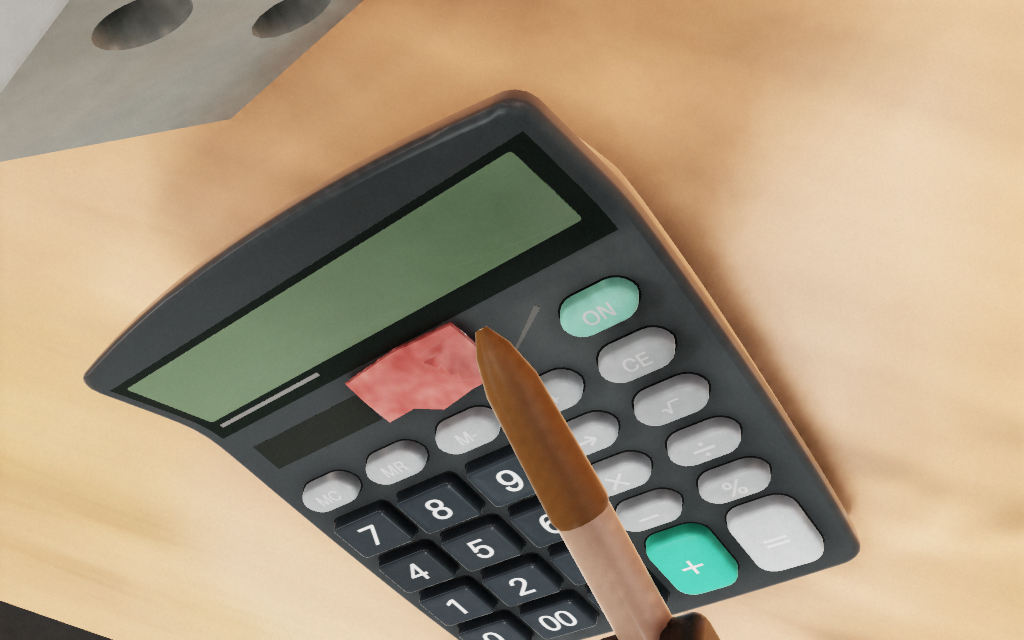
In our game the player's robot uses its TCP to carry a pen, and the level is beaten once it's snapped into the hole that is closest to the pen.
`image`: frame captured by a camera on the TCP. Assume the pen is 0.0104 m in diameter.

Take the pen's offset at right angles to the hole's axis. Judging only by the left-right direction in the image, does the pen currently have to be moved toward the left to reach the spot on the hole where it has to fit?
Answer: Yes

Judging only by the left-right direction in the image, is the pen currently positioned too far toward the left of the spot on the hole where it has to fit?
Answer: No

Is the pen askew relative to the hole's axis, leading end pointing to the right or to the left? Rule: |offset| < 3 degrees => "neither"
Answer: neither

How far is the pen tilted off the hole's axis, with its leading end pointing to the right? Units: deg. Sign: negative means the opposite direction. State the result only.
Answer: -1

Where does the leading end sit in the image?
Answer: (480, 329)

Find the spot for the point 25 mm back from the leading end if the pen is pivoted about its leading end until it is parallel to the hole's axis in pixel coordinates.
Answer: (553, 465)

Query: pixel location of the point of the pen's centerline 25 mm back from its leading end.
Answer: (555, 465)

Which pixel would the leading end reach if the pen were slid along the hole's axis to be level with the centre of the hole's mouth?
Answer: (312, 14)

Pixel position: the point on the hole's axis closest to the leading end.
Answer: (466, 339)

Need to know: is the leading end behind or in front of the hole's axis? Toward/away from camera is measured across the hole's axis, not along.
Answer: behind

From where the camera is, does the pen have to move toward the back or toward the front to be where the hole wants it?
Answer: front

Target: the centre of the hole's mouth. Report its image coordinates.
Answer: (292, 14)

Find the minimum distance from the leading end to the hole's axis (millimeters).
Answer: 5
